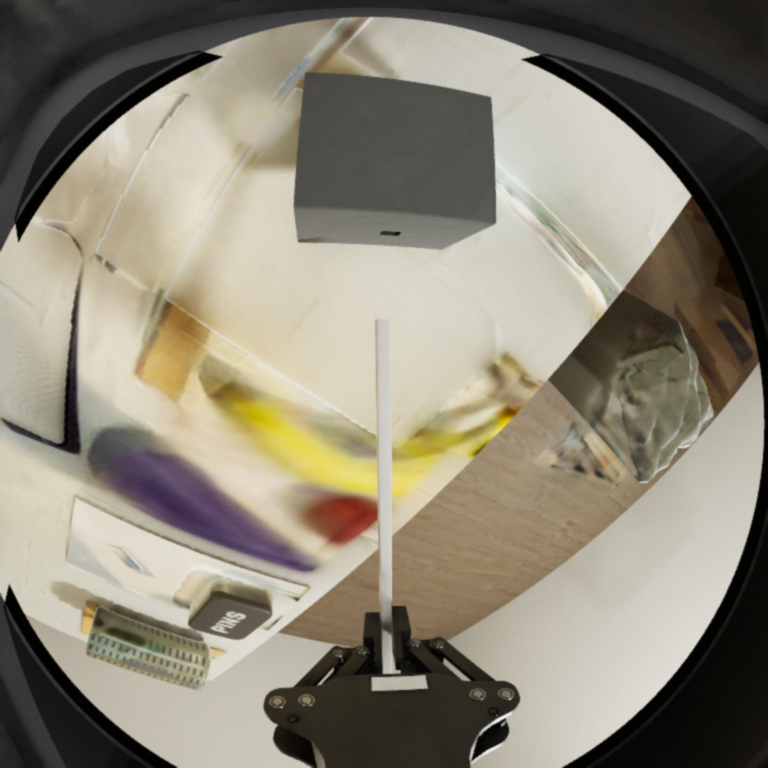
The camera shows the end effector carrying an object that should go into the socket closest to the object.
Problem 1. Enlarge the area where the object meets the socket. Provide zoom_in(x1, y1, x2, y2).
zoom_in(290, 140, 560, 410)
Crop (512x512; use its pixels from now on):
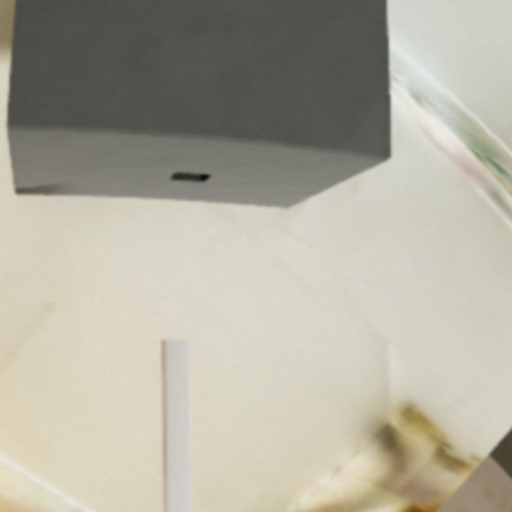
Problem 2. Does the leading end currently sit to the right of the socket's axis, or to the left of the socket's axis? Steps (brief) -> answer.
Leading end at (175, 339), socket at (190, 177)
Gap along the axis ≈ 34.3 mm
Pushed straight in, it lands at (179, 168)
Its miss has a component of 10.4 px to the left
Scale that way ≈ 4.96 px/mm
Offset = 10.4 / 4.96 = 2.1 mm
Answer: Left
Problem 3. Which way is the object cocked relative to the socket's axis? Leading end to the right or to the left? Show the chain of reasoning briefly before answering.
Leading end at (175, 339)
30 mm back along its center line: (177, 490)
If it were straight, that would be at (172, 490)
The difference has a component of 5.1 px to the right
At about 4.99 px/mm, that's 5.1 / 4.99 = 1.0 mm
Its rear end leans asin(1.0 / 30) = 2° that way, so its leading end points to the left
Answer: Left
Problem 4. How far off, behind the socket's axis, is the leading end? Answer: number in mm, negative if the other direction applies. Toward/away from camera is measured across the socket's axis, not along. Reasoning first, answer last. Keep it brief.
Leading end at (175, 339), socket at (190, 177)
Gap along the axis ≈ 34.3 mm
Pushed straight in, it lands at (179, 168)
Its miss has a component of 8.1 px toward the viewer
Scale that way ≈ 1.1 px/mm
Offset = 8.1 / 1.1 = 7.4 mm
Answer: -7.4
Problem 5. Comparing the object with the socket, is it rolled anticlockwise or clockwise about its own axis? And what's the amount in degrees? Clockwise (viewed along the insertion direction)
Hard to tell from this view: probably between 15° clockwise and 18° anticlockwise. A closer look or another angle would help.
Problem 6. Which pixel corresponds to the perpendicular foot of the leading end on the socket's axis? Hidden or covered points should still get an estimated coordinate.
(186, 340)
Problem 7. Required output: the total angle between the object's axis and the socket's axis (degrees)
2°
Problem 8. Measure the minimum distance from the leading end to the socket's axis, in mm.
7.7 mm
